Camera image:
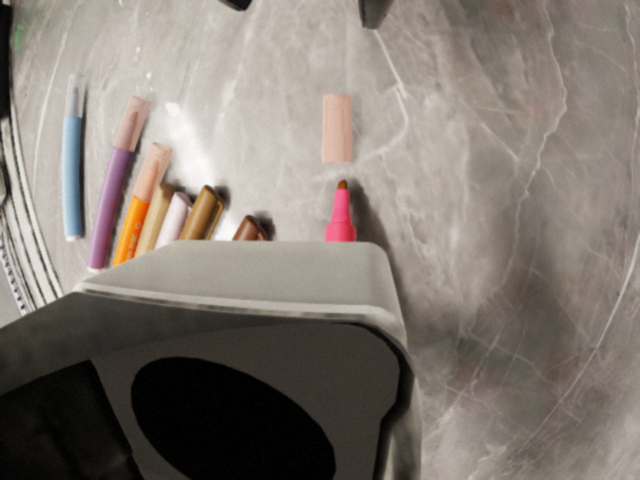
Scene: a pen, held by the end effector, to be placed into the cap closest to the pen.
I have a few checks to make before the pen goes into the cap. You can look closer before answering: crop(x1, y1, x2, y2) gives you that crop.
crop(280, 140, 380, 240)
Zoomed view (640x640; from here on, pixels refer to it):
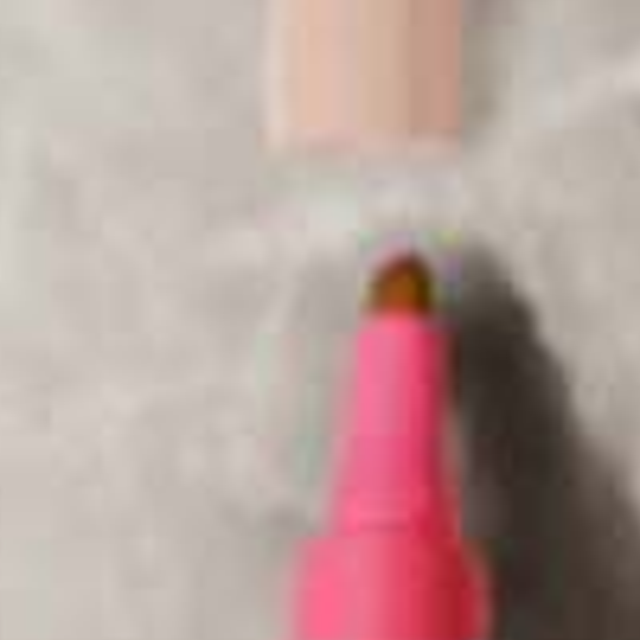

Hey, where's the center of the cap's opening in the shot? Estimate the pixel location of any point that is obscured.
(360, 145)

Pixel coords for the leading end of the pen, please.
(405, 252)

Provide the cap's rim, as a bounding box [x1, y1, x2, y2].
[295, 142, 426, 148]

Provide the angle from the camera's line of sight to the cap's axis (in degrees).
87.5

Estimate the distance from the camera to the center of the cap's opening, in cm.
16.4 cm

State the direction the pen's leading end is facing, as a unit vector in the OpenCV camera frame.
[0.06, -0.96, 0.28]

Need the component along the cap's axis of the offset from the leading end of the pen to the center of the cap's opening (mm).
8.6

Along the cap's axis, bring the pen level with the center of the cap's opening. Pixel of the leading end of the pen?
(406, 146)

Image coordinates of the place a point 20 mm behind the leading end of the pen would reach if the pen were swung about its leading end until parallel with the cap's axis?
(403, 495)

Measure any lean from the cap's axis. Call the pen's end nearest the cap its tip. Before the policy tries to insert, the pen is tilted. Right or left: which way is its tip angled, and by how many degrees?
Right, 1.8 degrees

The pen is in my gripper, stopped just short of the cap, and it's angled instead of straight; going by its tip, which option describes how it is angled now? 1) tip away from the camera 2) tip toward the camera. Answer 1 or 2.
1

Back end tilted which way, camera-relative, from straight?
Toward the camera.
